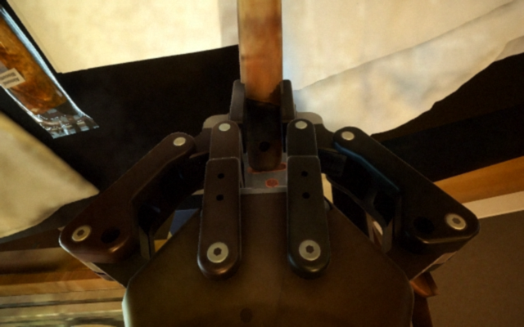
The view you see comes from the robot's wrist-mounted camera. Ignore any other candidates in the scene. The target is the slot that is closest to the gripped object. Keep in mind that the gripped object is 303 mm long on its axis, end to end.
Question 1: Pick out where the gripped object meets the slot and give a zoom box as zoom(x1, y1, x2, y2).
zoom(200, 50, 340, 190)
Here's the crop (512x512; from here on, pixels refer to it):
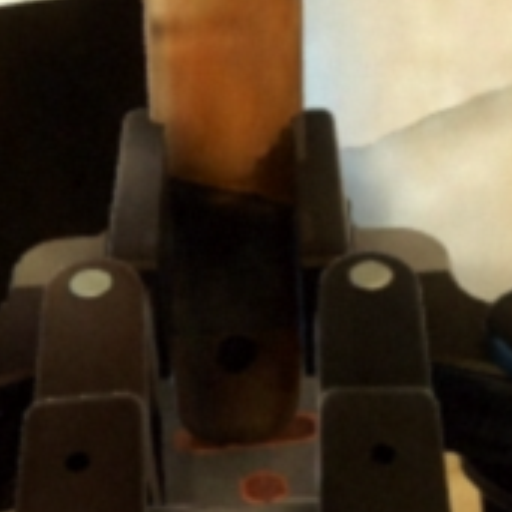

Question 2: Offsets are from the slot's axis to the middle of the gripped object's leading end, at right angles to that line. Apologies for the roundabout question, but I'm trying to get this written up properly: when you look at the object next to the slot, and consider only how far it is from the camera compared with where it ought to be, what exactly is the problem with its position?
It's too close to the camera

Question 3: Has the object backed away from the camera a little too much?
No

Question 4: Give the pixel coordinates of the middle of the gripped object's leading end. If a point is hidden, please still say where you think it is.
[238, 433]

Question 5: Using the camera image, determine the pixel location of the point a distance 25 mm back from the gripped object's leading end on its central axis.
[233, 321]

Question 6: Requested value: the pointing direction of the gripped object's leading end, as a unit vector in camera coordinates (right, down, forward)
[0.04, 0.78, 0.62]

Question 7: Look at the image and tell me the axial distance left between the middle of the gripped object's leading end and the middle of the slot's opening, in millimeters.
1.4

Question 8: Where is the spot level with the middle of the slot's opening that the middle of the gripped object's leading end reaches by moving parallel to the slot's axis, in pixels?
[239, 439]
